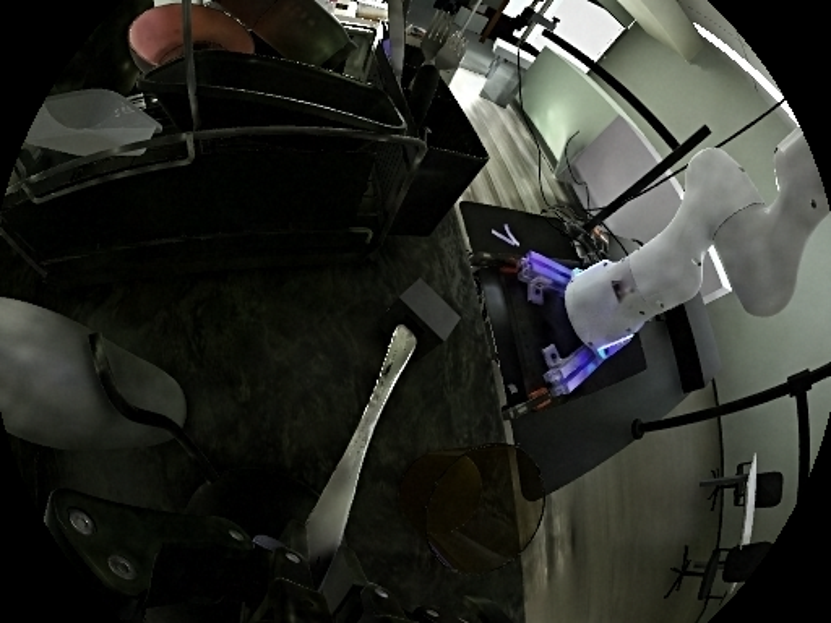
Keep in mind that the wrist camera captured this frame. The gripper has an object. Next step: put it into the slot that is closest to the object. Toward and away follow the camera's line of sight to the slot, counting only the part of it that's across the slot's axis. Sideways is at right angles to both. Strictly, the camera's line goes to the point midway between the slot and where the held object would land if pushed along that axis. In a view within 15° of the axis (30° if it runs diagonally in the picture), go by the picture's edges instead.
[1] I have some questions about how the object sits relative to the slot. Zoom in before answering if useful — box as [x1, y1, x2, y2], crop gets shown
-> [330, 260, 500, 430]
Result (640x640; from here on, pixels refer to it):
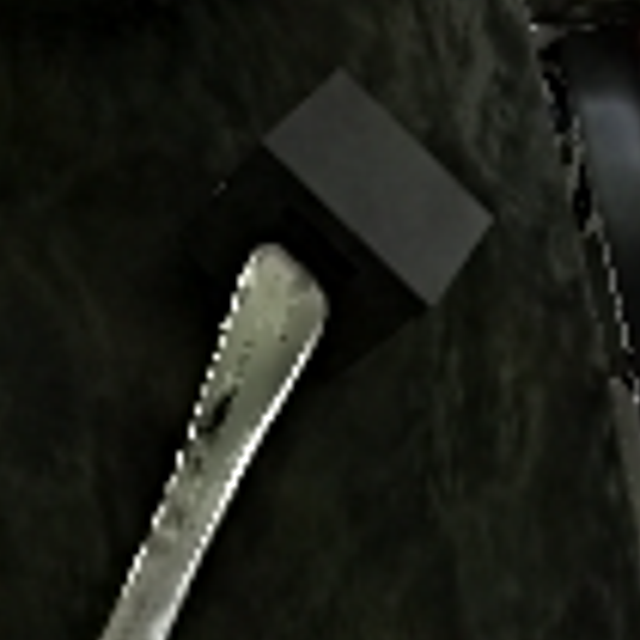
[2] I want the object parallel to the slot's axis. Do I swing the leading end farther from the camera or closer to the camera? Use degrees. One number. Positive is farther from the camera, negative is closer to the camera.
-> -12
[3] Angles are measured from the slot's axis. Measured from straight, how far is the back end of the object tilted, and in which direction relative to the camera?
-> 12°, toward the camera
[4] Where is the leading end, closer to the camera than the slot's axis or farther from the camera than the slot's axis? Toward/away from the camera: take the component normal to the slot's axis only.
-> closer
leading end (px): (296, 265)
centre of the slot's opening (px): (320, 243)
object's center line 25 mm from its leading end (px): (266, 335)
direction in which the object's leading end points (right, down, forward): [0.22, -0.50, 0.84]
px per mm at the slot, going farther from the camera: 3.1
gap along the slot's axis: 1.3 cm
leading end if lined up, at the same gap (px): (292, 275)
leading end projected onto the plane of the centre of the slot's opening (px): (324, 234)
